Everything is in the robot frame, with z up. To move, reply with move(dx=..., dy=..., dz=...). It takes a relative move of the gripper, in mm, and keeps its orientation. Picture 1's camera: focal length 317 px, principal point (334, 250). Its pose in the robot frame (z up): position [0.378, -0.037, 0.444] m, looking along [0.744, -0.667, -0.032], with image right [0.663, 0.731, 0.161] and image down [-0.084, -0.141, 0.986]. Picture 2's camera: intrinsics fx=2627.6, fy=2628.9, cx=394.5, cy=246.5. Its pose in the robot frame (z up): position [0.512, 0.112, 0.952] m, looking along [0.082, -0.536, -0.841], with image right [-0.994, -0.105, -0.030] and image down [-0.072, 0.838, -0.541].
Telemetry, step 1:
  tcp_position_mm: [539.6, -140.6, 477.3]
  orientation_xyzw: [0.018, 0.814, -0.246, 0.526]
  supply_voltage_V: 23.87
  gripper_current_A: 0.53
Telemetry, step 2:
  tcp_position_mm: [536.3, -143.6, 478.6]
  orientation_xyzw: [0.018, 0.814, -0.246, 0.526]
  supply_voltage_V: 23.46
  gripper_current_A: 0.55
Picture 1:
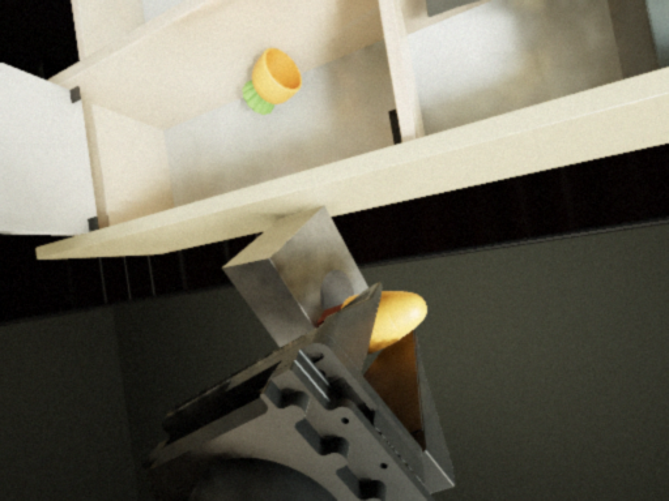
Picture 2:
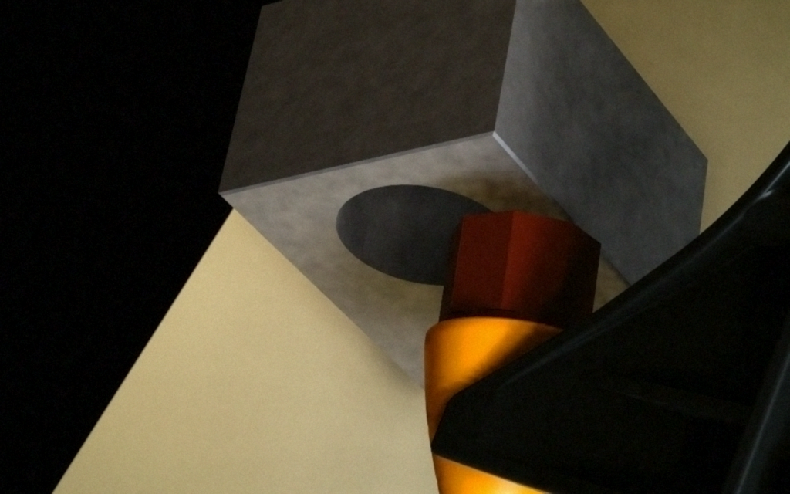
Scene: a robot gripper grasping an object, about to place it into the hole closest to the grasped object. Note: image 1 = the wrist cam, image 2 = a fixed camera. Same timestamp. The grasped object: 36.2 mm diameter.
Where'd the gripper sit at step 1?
[539.6, -140.6, 477.3]
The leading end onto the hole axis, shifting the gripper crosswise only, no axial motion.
move(dx=23.4, dy=-1.3, dz=-20.6)
